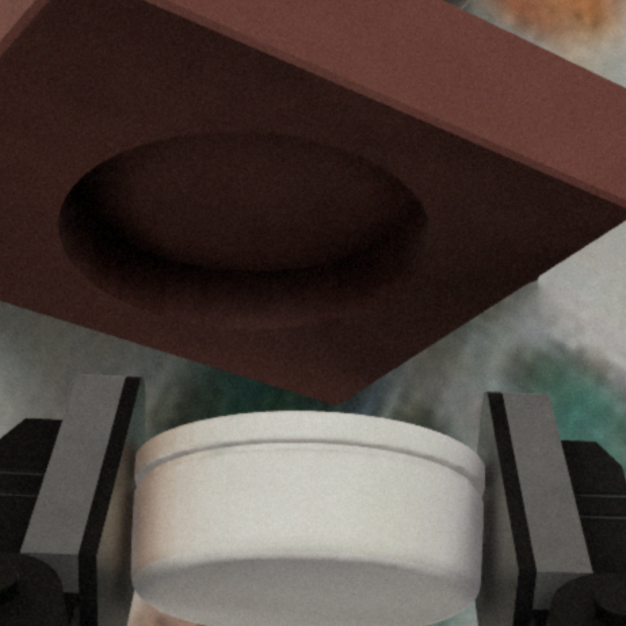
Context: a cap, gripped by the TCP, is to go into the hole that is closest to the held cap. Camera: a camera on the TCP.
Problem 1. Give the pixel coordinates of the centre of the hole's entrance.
(245, 239)
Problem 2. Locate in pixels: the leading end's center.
(310, 468)
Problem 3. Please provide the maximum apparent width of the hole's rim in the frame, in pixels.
373 px
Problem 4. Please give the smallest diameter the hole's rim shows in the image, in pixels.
196 px
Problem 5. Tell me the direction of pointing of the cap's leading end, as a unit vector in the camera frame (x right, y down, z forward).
[0.01, -0.93, 0.38]
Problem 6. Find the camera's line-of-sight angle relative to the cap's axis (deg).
72 degrees
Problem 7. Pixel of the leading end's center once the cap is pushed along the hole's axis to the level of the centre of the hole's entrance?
(312, 223)
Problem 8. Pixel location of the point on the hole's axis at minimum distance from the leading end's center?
(238, 481)
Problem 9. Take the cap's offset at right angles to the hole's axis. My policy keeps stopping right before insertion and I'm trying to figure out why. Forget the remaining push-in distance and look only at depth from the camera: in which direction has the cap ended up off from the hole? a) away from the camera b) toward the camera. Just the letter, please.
b
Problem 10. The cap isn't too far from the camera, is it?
No, it isn't.
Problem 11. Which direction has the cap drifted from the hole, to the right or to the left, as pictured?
It has drifted to the right.
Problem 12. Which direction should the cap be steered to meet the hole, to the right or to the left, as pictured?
It should be steered to the left.
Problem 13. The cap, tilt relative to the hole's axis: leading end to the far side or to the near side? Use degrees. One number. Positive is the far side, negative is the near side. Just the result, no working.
-7
